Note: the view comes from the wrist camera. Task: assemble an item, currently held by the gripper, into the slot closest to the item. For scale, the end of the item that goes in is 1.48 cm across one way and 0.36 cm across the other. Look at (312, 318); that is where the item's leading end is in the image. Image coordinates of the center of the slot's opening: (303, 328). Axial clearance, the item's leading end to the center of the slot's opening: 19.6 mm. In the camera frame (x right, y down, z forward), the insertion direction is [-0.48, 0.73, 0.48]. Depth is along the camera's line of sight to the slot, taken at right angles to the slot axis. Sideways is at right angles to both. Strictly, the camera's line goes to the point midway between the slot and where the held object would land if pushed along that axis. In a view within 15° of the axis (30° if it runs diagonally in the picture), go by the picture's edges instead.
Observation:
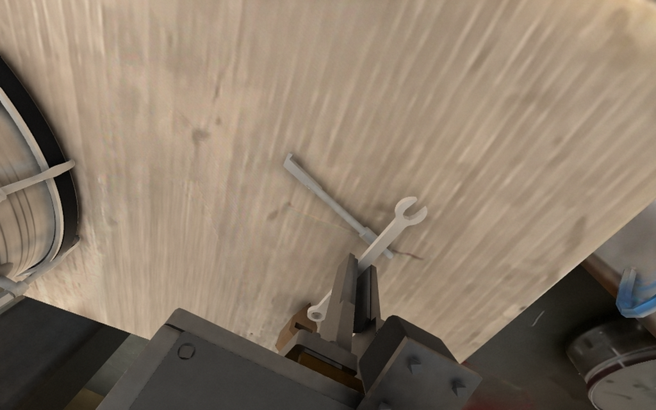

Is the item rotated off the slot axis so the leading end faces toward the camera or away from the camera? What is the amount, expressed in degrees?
away, 0.2°
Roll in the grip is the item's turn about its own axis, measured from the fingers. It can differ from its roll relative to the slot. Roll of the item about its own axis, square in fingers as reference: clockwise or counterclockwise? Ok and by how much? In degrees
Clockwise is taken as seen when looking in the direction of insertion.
counterclockwise, 6.0°
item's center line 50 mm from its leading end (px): (345, 281)
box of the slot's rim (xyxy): [294, 321, 312, 335]
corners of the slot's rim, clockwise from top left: (295, 321), (312, 330), (311, 335), (294, 327)
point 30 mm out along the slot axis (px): (320, 309)
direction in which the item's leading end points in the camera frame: [-0.49, 0.72, 0.49]
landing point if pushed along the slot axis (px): (301, 330)
